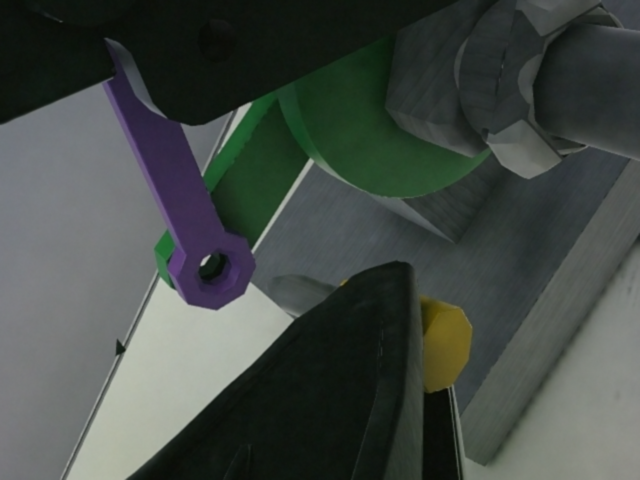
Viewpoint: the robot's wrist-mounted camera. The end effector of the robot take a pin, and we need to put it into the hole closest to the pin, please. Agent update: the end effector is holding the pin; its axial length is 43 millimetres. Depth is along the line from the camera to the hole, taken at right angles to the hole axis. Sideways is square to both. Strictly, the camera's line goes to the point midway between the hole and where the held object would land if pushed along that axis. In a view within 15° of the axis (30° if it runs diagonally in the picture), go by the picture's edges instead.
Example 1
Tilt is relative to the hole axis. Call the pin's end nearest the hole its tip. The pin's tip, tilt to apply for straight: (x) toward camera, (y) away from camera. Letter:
y
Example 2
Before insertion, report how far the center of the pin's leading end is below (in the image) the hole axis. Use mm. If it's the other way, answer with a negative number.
-4.9
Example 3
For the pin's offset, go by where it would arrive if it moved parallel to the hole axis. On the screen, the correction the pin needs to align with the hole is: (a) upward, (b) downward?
(b) downward
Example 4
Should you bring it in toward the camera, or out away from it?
Out away from it
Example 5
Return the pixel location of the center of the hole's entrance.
(217, 271)
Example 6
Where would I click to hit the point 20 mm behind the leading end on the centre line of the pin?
(342, 311)
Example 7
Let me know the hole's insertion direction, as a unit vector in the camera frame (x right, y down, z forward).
[-0.53, -0.33, 0.78]
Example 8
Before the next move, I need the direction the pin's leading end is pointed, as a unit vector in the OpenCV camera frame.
[-0.67, -0.20, 0.72]
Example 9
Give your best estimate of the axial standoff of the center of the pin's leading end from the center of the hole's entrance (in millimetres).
23.5
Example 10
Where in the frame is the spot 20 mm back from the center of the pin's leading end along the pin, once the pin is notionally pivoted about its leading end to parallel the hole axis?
(326, 327)
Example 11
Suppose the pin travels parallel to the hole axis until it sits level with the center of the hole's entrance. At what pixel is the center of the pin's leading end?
(219, 244)
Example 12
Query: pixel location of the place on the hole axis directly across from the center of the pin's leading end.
(268, 314)
